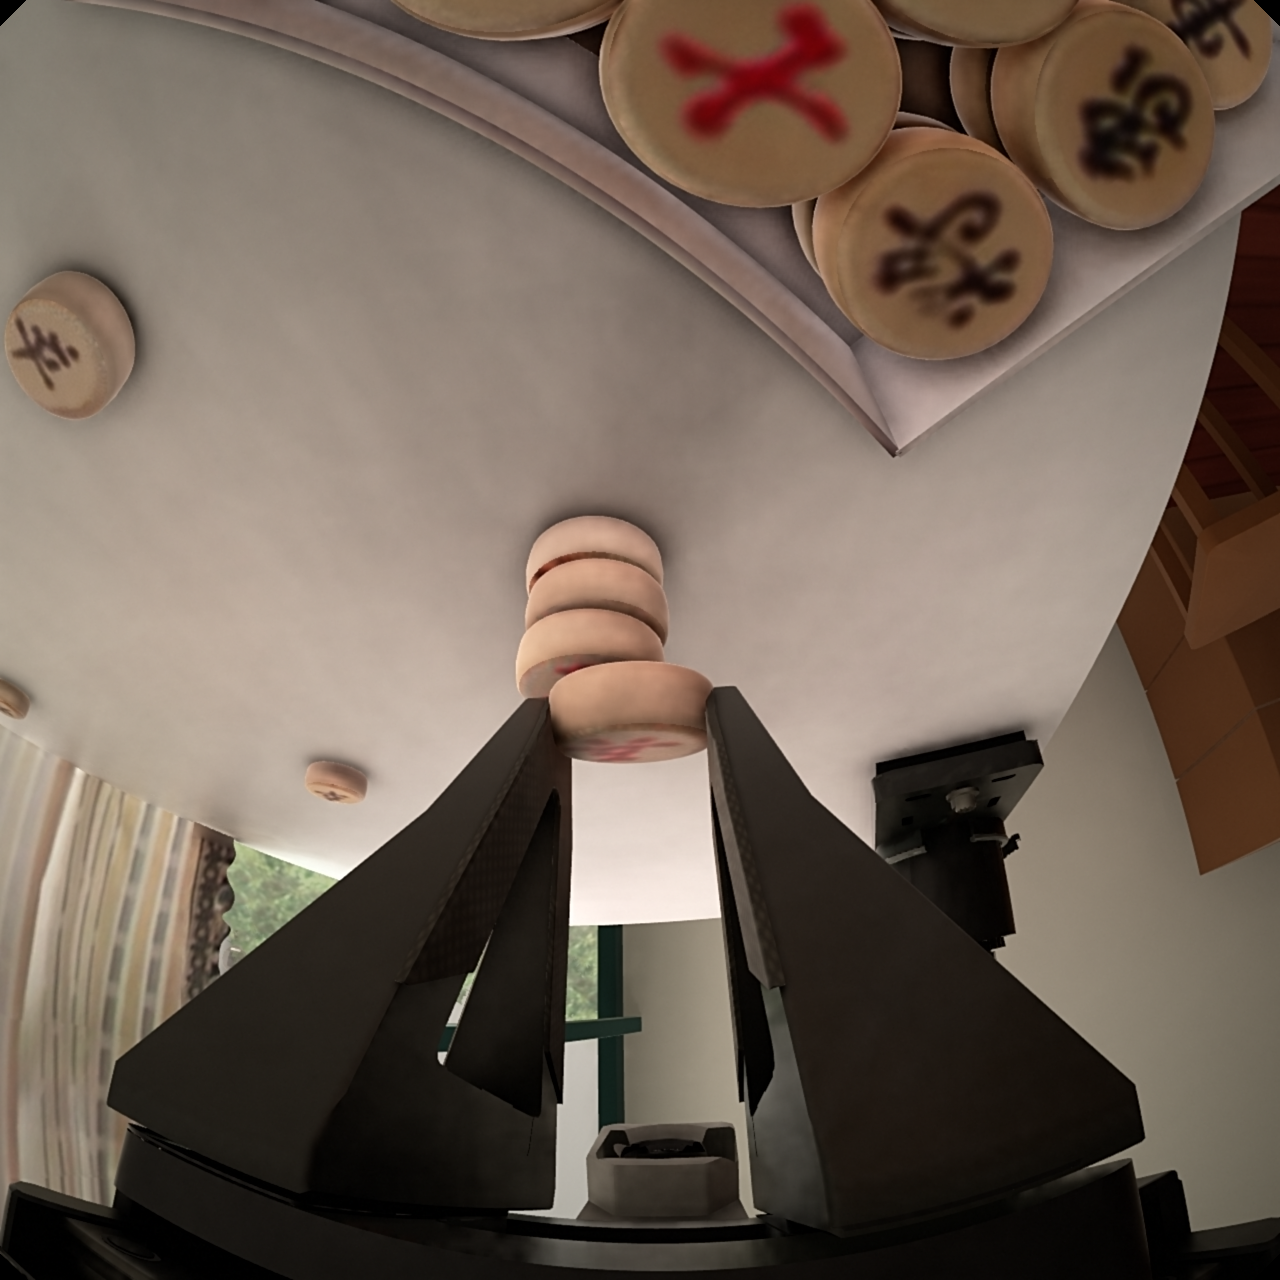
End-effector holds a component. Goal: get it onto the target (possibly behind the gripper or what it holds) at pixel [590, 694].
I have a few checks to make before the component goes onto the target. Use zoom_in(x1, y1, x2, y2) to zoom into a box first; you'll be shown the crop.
zoom_in(460, 470, 830, 840)
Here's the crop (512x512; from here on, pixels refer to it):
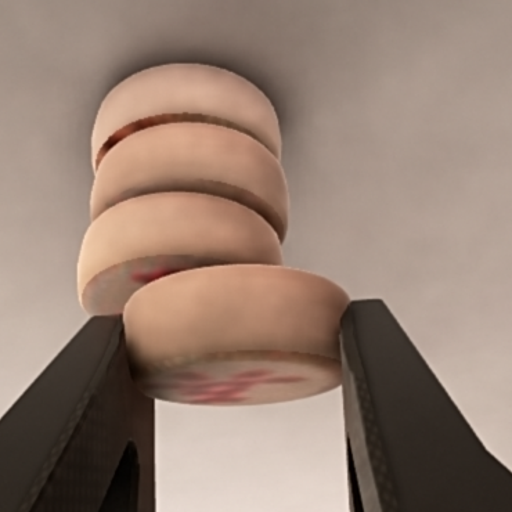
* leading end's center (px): (237, 300)
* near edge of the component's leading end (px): (243, 258)
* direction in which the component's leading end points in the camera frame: [-0.04, -0.92, 0.40]
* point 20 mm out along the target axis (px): (176, 462)
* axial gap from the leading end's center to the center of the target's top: 3.5 mm
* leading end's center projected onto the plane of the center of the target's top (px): (237, 274)
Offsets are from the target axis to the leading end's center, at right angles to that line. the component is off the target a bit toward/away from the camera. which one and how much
toward, 9.2 mm
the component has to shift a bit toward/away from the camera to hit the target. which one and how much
away, 9.2 mm
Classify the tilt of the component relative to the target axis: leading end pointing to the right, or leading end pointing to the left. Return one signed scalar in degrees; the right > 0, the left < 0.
-2
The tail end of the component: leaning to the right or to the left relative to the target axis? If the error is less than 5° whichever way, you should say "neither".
neither
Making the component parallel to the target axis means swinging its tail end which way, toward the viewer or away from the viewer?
toward
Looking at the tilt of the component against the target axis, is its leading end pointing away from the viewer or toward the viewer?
toward
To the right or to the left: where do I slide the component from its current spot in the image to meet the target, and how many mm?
To the left, 6.9 mm
